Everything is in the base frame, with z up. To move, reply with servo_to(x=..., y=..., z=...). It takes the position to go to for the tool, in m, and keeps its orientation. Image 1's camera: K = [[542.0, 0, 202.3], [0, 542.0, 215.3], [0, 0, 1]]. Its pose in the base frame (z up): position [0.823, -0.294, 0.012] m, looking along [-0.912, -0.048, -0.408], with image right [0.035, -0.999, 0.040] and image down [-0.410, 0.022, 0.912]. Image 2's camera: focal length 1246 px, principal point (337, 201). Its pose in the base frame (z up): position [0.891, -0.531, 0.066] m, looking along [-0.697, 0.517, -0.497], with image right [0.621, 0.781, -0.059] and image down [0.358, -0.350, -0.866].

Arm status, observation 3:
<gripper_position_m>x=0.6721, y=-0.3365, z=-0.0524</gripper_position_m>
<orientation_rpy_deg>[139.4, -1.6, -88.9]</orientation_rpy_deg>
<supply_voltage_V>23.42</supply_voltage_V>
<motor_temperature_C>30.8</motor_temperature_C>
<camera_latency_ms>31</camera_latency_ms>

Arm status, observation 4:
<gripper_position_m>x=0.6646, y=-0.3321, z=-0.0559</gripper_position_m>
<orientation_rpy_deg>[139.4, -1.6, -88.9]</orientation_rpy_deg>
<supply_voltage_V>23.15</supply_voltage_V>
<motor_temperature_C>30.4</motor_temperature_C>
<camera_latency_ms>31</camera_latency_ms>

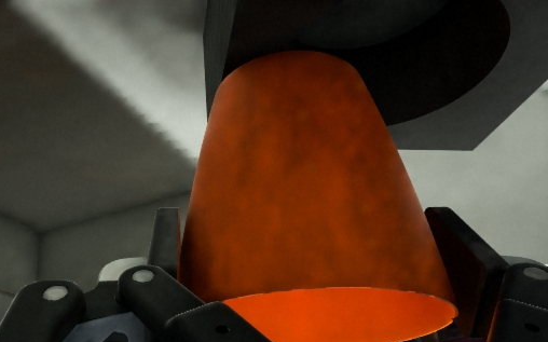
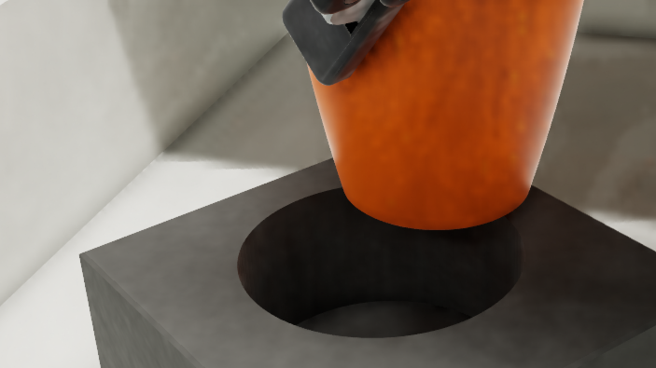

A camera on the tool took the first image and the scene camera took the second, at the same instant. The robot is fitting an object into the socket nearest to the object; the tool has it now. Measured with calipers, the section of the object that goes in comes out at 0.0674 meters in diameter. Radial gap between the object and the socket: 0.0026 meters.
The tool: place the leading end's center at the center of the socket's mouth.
servo_to(x=0.6775, y=-0.3628, z=-0.0584)

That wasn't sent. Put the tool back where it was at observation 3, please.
servo_to(x=0.6721, y=-0.3365, z=-0.0524)
